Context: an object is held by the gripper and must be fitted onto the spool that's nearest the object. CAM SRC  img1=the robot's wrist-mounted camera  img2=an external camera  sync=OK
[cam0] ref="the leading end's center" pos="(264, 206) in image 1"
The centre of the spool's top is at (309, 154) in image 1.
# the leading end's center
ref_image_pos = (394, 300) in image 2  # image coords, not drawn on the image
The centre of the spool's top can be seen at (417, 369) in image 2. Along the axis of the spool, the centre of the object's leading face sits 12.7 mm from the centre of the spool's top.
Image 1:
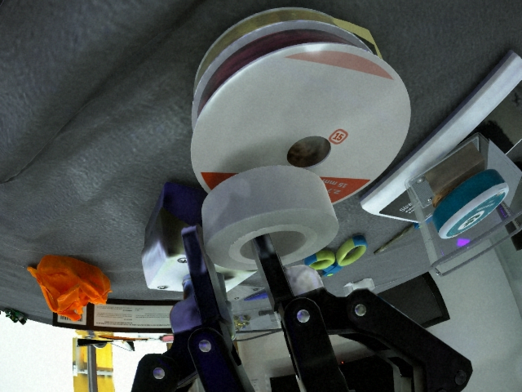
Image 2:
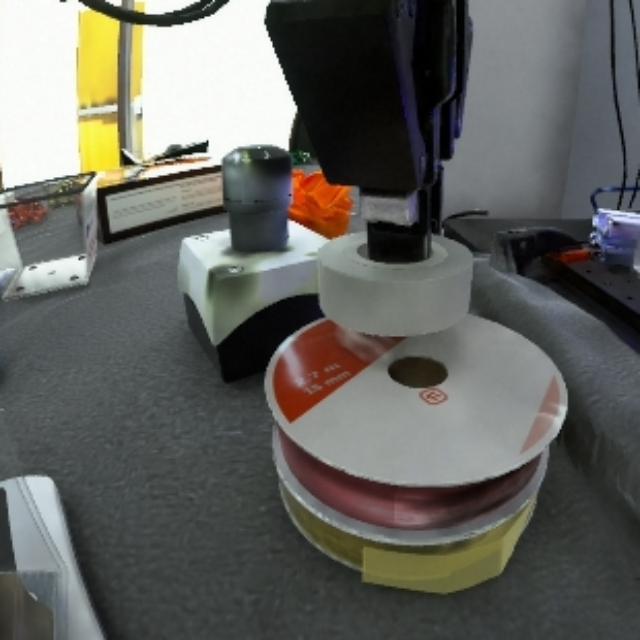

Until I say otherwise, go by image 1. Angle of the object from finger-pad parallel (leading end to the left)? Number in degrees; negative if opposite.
-8.3
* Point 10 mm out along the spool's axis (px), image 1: (316, 171)
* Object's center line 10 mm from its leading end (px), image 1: (269, 226)
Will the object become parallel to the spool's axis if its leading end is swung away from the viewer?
Yes
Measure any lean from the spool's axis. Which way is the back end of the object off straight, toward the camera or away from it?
Away from the camera, by 1.5°.
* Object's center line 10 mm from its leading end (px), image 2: (394, 274)
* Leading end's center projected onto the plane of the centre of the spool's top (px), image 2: (393, 330)
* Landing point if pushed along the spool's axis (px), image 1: (260, 183)
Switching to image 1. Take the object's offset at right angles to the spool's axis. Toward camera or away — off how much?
9.9 mm away from the camera.
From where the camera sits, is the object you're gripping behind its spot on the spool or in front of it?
Behind
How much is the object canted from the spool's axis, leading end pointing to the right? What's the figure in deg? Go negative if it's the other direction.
0.3
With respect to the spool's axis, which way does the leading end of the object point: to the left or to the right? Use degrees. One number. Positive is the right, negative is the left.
0.3
